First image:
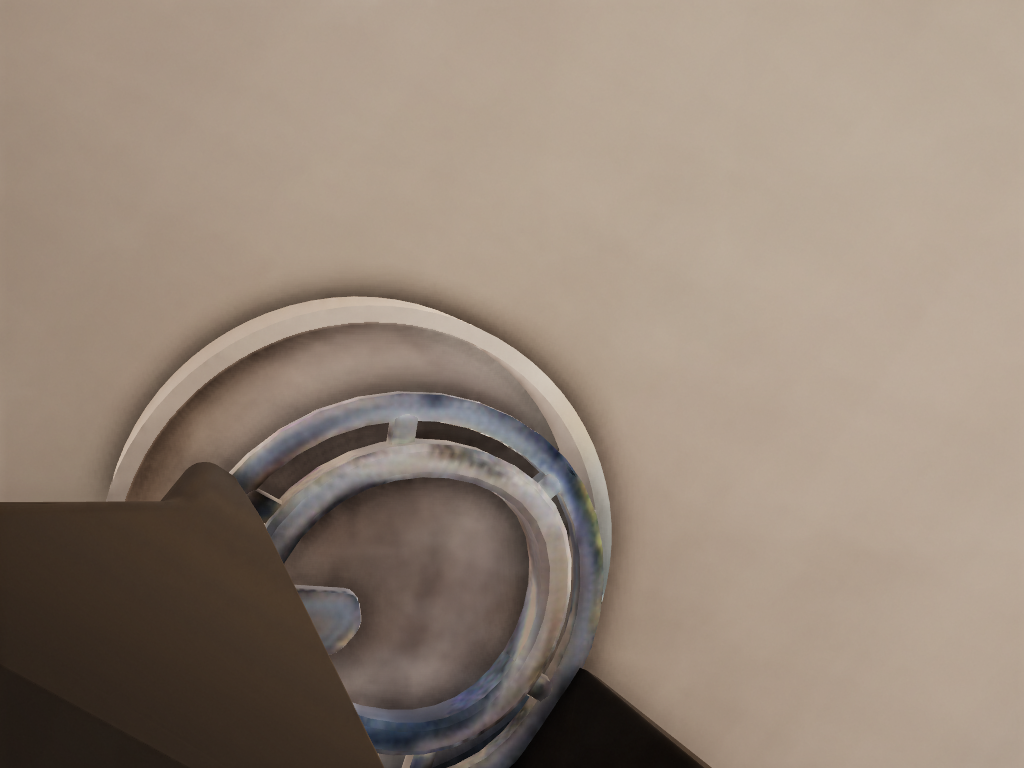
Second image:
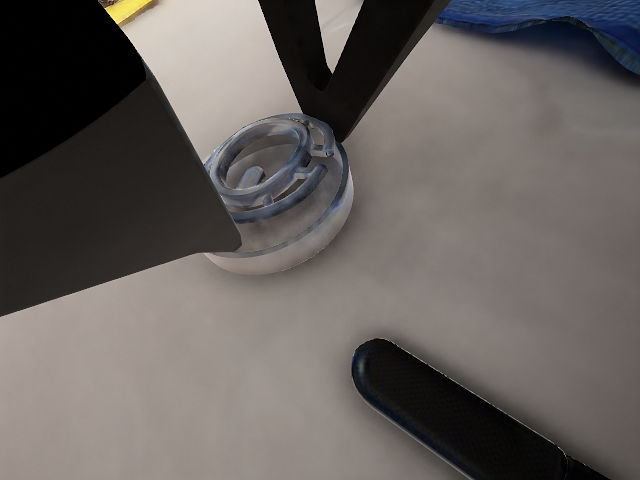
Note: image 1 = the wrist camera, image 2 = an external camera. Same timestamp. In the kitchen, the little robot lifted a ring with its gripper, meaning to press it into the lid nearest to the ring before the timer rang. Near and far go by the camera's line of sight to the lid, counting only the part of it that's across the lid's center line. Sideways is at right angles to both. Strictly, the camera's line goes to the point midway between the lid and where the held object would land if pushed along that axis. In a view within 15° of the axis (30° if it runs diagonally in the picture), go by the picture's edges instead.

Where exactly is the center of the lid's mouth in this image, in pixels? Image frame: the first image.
(368, 562)
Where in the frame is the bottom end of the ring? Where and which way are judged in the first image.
(397, 606)
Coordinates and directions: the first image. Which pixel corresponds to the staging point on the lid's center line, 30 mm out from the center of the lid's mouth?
(439, 710)
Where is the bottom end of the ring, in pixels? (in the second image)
(267, 165)
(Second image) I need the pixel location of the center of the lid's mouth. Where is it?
(261, 181)
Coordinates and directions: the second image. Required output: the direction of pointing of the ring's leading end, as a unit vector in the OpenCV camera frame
[0.33, 0.60, 0.73]
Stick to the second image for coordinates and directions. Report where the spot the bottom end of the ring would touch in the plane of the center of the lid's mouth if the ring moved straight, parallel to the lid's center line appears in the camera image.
(273, 175)
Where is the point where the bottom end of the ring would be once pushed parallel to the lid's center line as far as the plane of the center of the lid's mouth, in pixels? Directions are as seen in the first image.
(390, 591)
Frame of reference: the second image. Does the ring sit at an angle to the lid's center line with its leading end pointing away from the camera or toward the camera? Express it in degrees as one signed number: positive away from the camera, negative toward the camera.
-6
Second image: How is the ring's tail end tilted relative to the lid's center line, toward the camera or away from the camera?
Away
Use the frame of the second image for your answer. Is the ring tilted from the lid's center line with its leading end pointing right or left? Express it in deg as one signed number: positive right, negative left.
3
